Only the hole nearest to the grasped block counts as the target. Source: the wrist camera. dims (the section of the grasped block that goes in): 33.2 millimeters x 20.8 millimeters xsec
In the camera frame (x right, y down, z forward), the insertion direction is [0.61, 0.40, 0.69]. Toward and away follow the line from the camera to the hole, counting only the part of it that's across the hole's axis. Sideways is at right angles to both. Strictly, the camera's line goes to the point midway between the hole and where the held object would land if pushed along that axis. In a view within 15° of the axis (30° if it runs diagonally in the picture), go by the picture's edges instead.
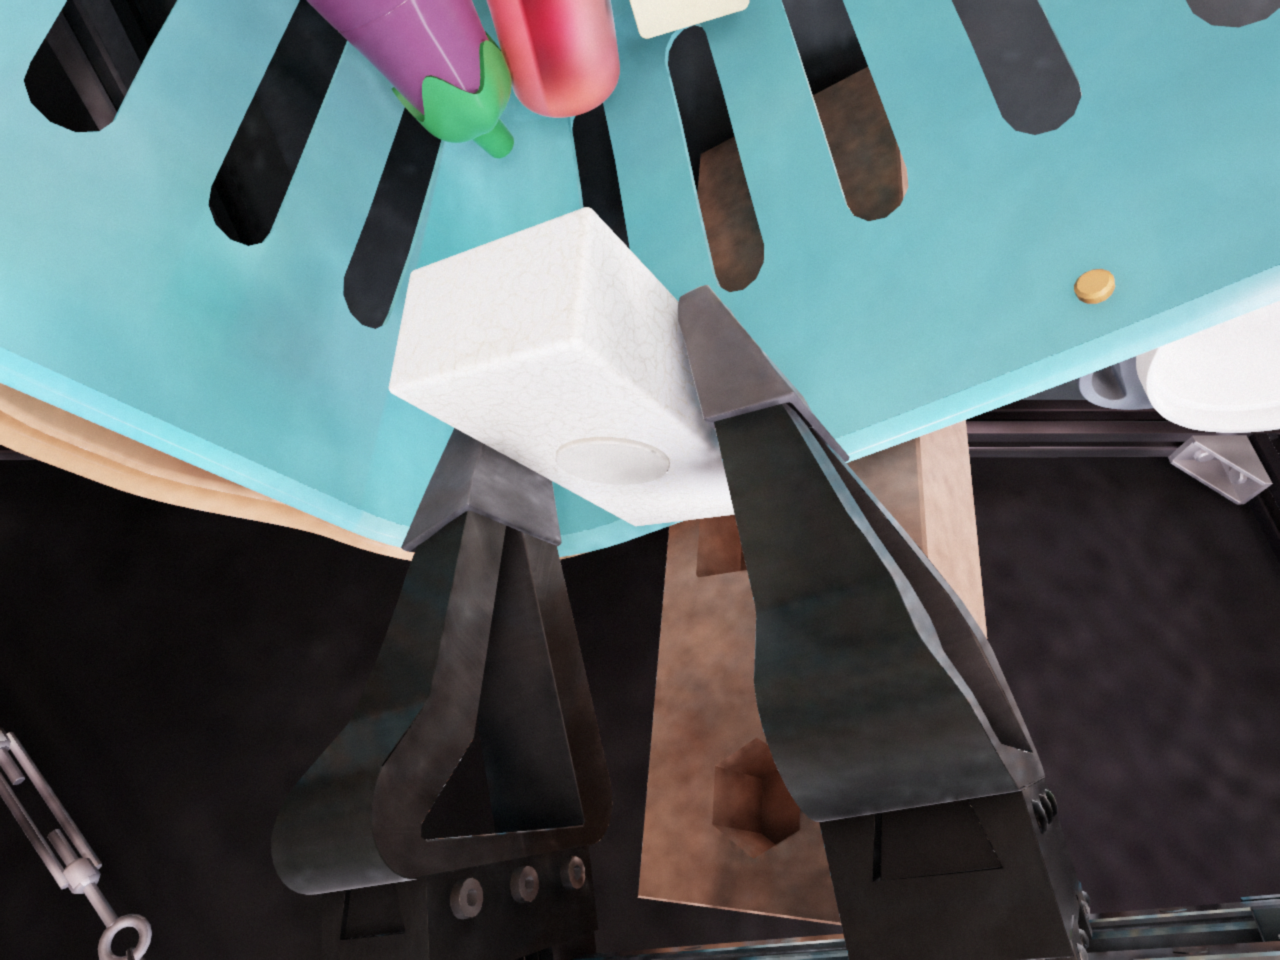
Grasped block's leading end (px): (706,471)
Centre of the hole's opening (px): (763,521)
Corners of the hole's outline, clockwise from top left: (701,492), (834,462), (835,556), (695,577)
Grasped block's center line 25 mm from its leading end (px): (644,424)
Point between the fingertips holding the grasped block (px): (606,353)
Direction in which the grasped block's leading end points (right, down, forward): [0.51, 0.33, 0.79]
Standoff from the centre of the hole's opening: 20 mm
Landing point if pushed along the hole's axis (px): (757,508)
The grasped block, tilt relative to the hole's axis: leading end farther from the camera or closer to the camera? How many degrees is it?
9 degrees farther
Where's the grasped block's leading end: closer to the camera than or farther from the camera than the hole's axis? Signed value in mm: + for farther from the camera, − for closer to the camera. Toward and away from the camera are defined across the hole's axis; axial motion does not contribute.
4
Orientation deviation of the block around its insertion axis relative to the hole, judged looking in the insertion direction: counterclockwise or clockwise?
clockwise
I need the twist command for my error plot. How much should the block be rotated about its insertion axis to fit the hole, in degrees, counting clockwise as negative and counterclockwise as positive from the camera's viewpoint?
2°
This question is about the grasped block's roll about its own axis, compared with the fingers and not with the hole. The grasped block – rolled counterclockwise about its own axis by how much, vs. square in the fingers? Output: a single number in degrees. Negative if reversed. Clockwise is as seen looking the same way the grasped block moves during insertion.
-12
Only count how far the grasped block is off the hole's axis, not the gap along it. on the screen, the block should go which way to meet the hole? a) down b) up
a
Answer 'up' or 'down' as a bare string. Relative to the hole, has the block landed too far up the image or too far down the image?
up
